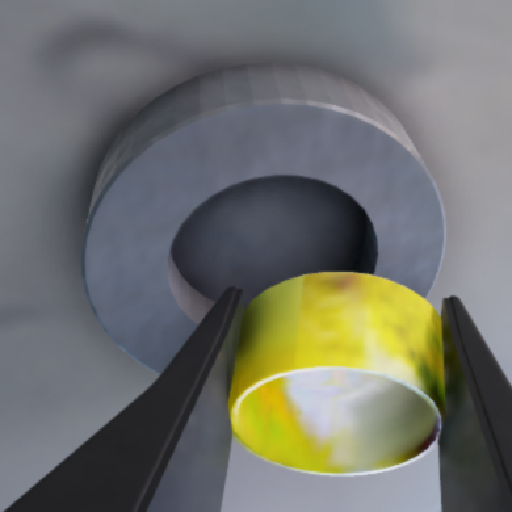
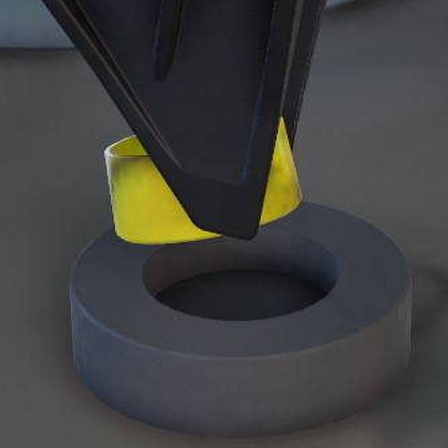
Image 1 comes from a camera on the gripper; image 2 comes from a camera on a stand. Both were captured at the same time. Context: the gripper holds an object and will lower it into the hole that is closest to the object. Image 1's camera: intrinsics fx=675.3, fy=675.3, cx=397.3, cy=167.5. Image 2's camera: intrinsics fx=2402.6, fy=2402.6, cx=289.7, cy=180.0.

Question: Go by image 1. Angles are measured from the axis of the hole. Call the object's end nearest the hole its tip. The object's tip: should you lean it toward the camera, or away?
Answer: away

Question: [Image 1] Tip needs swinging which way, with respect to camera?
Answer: Away from the camera.

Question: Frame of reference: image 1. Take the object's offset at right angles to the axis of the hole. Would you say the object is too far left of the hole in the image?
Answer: No

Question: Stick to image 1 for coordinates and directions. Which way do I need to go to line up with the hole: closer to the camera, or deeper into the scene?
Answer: Closer to the camera.

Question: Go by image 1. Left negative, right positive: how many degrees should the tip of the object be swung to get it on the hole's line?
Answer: -15°
